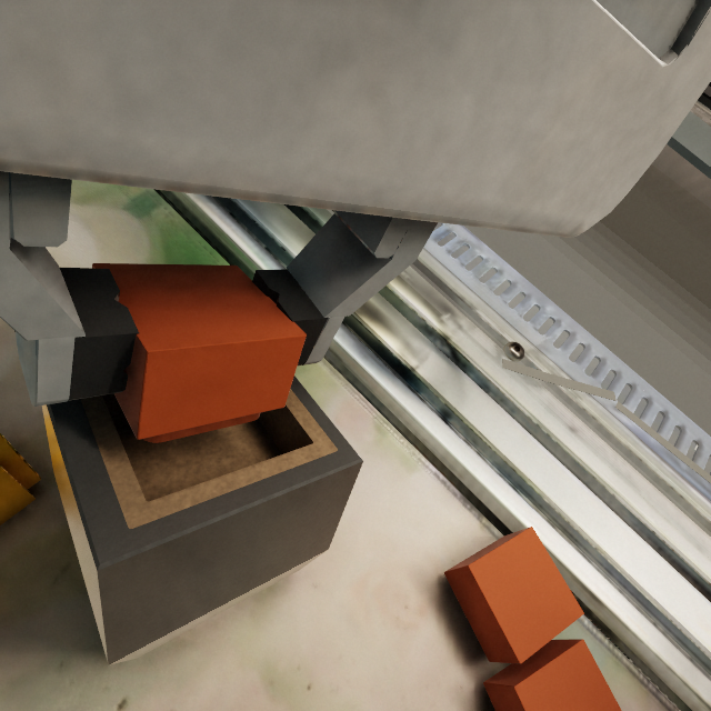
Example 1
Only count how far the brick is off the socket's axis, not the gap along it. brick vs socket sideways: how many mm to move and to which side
4.5 mm, right
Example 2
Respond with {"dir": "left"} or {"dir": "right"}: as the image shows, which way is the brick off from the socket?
{"dir": "left"}
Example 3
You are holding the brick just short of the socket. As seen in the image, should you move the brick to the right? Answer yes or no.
Yes
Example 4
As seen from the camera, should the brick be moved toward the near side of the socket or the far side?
near
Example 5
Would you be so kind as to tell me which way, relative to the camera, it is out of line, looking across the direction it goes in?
Away from the camera
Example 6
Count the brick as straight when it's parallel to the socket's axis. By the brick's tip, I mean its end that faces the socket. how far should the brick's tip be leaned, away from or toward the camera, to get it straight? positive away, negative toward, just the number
+4°
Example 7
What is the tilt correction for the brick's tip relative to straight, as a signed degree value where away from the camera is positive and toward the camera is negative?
+4°
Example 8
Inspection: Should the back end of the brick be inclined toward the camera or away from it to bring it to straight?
The back end should be inclined 4° toward the camera.
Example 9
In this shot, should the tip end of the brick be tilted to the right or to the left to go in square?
It should be tilted to the right.
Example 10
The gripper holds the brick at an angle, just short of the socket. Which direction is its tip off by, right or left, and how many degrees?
Left, 4 degrees
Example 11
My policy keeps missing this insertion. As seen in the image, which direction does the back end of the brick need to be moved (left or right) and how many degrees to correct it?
Left, 4 degrees
